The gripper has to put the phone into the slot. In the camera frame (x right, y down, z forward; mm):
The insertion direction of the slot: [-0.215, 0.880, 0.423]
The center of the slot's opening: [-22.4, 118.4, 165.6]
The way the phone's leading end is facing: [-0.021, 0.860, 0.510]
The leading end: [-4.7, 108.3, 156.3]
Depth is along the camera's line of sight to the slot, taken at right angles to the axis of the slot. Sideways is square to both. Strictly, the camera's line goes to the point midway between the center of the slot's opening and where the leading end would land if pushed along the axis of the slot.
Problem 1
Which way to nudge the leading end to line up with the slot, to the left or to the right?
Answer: Left
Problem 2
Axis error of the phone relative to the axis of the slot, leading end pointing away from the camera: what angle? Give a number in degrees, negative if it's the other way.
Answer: +8
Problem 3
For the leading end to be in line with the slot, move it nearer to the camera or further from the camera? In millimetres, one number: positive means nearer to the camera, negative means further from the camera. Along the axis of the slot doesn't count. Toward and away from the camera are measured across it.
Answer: 0
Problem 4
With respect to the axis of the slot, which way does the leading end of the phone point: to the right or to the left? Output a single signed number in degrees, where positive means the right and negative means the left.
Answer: +10
